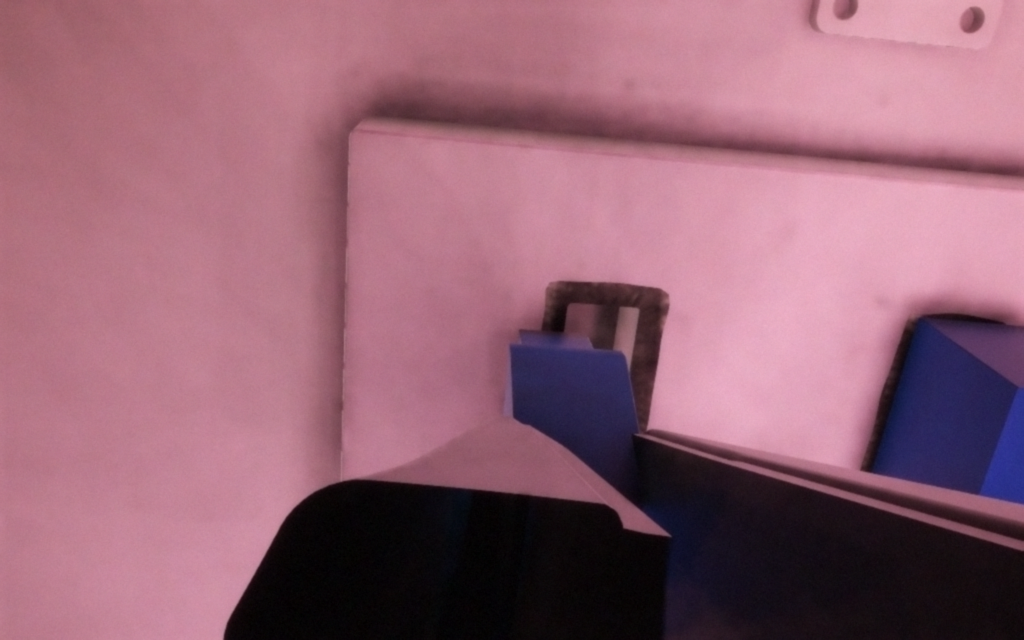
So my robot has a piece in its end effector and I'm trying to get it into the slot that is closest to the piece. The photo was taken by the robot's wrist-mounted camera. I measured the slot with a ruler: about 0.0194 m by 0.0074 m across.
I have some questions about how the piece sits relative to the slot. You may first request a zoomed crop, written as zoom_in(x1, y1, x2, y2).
zoom_in(390, 240, 740, 590)
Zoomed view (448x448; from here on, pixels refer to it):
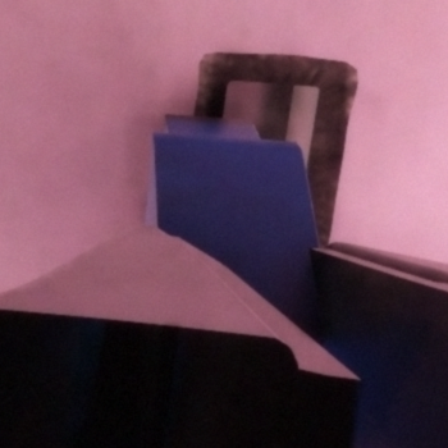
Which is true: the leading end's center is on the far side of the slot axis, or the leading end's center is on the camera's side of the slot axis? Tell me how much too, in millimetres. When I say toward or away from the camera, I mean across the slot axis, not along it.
Far side, 0.2 mm
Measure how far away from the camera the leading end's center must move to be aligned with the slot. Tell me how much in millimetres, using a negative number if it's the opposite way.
-0.2
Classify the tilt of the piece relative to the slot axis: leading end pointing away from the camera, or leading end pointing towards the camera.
Away
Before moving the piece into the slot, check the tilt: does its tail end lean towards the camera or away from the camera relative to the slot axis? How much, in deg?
Towards, 7 deg
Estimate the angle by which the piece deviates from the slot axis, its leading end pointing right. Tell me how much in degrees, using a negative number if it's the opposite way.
-2
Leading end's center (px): [196, 234]
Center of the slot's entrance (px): [258, 197]
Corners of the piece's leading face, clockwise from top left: [165, 113], [251, 120], [226, 347], [144, 342]
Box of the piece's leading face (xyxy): [144, 113, 251, 347]
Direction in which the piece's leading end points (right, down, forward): [-0.05, -0.24, 0.97]
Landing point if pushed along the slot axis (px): [193, 213]
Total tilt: 8 deg
